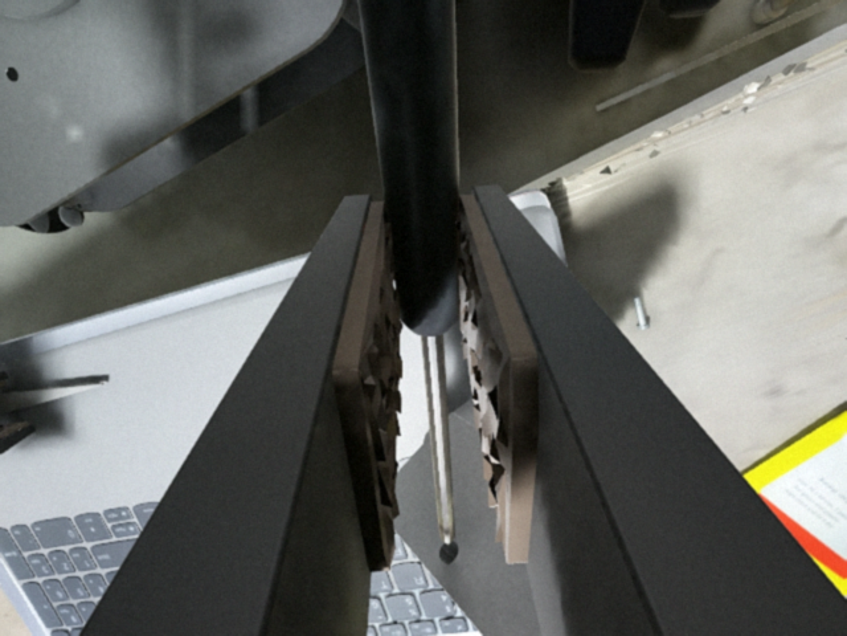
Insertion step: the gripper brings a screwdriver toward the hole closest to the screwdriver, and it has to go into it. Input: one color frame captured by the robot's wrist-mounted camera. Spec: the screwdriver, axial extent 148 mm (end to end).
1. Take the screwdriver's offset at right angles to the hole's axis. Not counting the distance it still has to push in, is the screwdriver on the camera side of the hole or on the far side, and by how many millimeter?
On the far side, 1.4 mm.

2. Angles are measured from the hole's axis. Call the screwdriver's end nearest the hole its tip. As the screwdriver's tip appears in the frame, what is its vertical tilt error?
Tip tilted down

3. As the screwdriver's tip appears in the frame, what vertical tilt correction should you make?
Tip tilted up

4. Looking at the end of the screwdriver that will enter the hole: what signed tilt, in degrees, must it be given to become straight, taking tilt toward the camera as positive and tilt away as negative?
18°

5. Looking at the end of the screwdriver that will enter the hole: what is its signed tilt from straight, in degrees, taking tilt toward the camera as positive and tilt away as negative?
-18°
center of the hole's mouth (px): (448, 552)
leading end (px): (448, 545)
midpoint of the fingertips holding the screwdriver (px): (426, 270)

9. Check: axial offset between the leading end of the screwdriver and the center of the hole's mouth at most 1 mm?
yes
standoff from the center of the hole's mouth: 0.2 mm
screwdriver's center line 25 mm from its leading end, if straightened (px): (396, 496)
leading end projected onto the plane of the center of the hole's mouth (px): (448, 545)
